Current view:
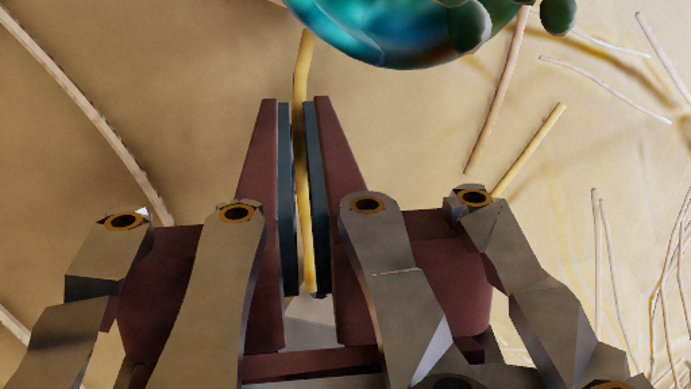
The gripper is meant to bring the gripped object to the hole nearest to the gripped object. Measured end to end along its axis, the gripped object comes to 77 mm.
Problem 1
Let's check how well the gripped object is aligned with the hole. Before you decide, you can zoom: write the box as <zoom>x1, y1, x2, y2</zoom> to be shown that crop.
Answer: <zoom>240, 180, 380, 320</zoom>
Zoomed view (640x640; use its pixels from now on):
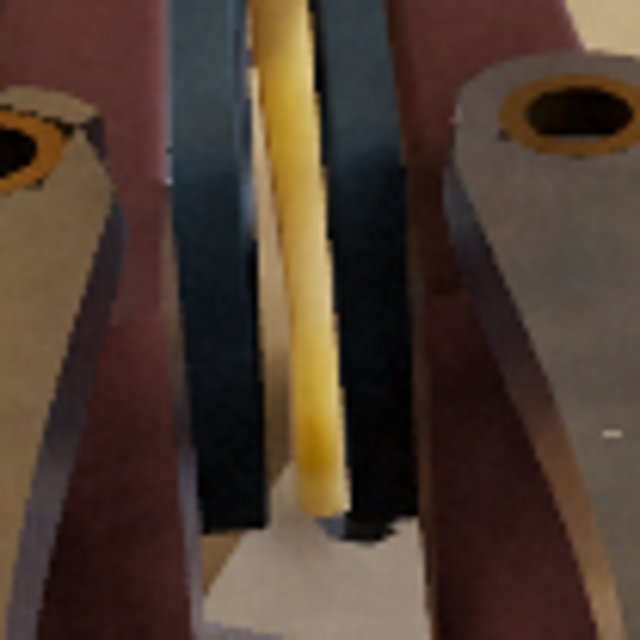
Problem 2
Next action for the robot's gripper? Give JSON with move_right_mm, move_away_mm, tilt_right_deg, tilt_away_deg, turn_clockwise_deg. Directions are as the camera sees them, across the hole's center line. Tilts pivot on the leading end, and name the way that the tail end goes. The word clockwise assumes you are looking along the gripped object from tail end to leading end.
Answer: {"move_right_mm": 2.5, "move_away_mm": -1.4, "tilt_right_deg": 8, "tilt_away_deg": 0, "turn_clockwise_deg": 0}
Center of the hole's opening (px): (357, 525)
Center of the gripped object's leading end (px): (322, 507)
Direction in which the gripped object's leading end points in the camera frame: [0.02, 0.95, 0.31]
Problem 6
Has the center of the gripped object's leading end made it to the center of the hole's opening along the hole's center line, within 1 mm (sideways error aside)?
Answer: Yes
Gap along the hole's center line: 0.4 mm
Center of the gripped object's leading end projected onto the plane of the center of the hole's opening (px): (321, 512)
